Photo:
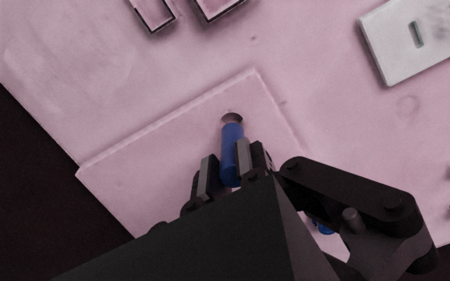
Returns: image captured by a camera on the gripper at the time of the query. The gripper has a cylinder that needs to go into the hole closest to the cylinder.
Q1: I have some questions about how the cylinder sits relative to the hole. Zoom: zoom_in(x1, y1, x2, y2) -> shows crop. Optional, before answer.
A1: zoom_in(180, 90, 290, 200)
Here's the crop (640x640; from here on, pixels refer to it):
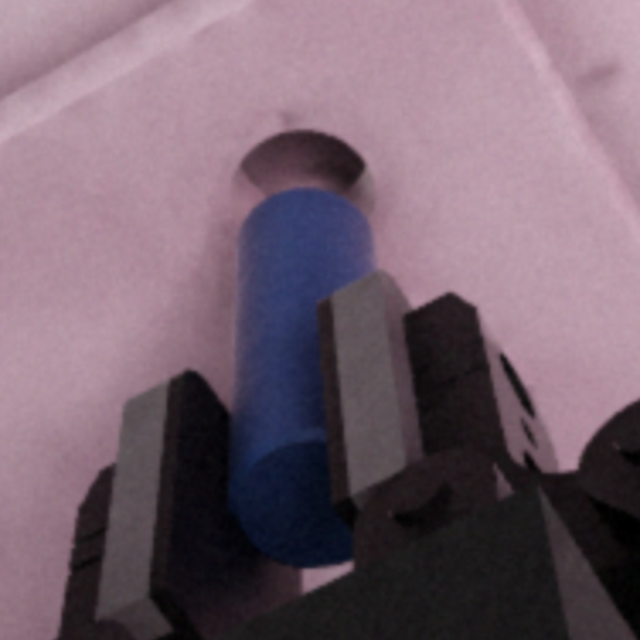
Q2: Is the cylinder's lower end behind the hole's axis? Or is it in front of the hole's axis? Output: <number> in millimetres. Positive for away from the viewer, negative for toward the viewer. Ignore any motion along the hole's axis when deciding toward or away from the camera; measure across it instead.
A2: 1.8
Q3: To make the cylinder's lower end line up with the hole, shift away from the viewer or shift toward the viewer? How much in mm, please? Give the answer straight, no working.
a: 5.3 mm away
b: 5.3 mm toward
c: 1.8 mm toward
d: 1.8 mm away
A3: c
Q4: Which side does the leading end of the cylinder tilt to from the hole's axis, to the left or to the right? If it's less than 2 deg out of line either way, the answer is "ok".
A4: ok
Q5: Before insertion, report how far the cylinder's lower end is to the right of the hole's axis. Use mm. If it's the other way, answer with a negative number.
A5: 0.4
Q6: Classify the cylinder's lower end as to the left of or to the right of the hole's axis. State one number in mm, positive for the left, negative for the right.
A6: -0.4
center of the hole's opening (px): (302, 197)
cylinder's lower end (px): (305, 247)
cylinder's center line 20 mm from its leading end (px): (308, 340)
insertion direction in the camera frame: [0.02, -0.48, 0.88]
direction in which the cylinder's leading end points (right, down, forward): [0.00, -0.49, 0.87]
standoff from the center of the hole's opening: 8.8 mm
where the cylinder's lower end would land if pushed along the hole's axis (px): (305, 211)
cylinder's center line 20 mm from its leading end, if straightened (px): (304, 338)
